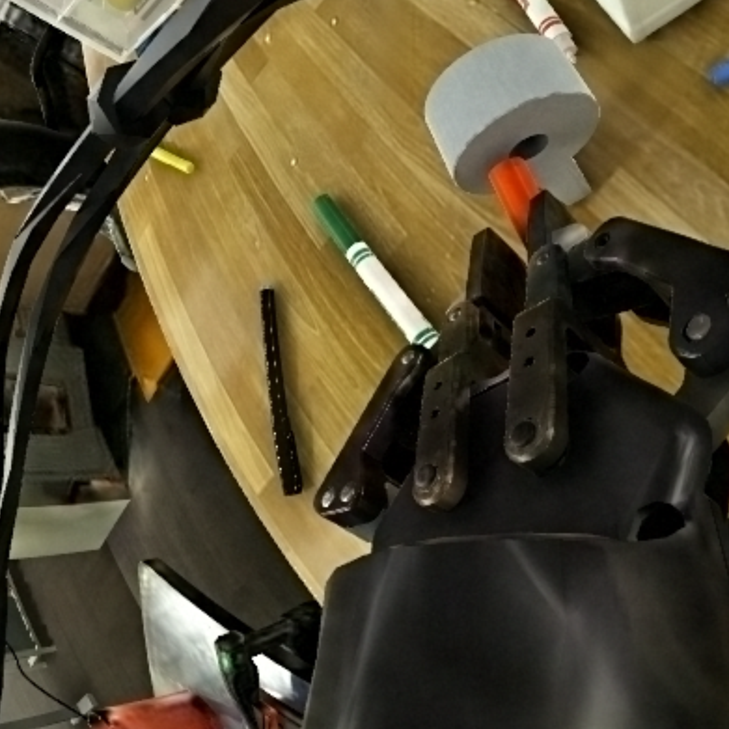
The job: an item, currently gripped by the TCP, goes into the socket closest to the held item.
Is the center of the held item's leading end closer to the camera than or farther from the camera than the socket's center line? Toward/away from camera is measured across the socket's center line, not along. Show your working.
Leading end at (505, 167), socket at (529, 148)
Gap along the axis ≈ 5.2 mm
Pushed straight in, it lands at (500, 157)
Its miss has a component of 6.1 px closer to the camera
Scale that way ≈ 1.19 px/mm
Offset = 6.1 / 1.19 = 5.1 mm
=> closer

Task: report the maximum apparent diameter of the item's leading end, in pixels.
38

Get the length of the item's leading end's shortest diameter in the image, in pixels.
15

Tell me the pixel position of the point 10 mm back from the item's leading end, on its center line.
(517, 190)

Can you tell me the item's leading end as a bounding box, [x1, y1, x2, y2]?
[488, 156, 523, 178]

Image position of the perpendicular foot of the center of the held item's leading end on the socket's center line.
(535, 158)
